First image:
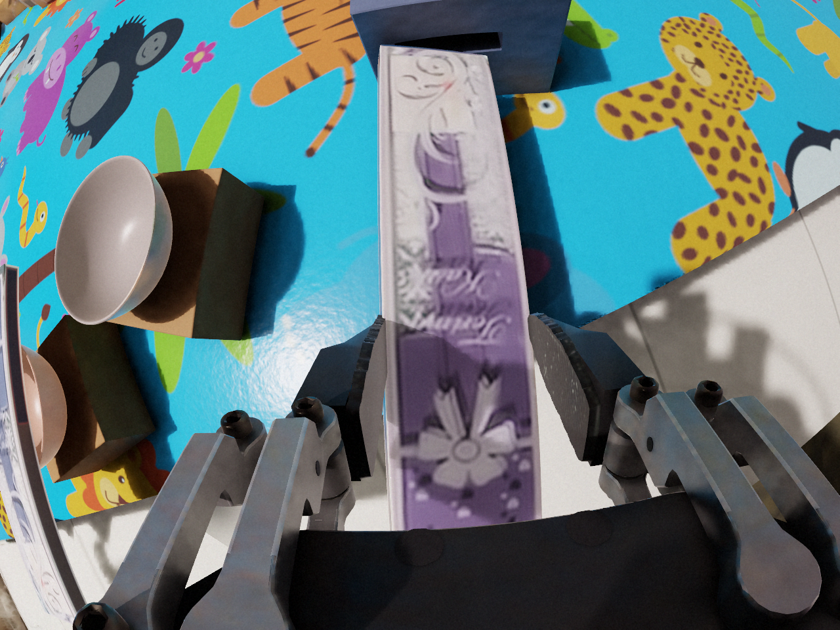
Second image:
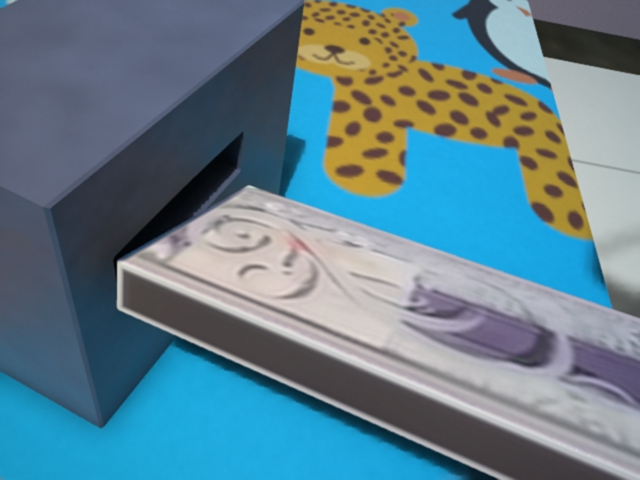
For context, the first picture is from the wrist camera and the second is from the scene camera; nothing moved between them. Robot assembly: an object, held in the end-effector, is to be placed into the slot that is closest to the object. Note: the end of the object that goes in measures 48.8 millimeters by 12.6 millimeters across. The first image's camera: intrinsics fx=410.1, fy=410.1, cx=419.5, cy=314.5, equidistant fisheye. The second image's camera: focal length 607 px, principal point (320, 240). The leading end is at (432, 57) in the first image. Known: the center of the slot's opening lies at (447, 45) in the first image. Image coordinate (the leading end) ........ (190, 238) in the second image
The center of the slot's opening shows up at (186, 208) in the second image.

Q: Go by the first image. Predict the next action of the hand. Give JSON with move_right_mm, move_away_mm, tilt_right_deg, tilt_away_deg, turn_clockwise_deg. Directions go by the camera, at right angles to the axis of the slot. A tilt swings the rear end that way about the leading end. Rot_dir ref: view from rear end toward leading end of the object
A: {"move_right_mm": 7.5, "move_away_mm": -0.1, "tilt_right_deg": 1, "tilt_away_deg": 8, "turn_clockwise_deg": -18}
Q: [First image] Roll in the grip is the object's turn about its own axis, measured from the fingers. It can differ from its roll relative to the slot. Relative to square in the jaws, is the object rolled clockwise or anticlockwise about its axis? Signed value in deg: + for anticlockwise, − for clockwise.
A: -13
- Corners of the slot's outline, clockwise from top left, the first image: (390, 43), (503, 31), (501, 51), (396, 62)
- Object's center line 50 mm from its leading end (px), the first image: (441, 140)
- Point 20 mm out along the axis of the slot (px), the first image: (452, 77)
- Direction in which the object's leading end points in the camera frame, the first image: [-0.05, -0.98, 0.22]
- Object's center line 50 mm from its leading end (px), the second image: (399, 319)
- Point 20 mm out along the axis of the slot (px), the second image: (261, 242)
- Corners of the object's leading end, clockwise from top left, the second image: (115, 258), (248, 183), (243, 224), (115, 310)
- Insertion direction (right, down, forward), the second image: [-0.89, -0.41, 0.20]
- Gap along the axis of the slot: 6.1 mm
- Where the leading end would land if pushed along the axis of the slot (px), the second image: (167, 227)
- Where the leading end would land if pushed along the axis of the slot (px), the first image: (431, 47)
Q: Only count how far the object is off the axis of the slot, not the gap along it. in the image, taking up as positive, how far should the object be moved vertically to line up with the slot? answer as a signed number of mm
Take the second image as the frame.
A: +6.0 mm
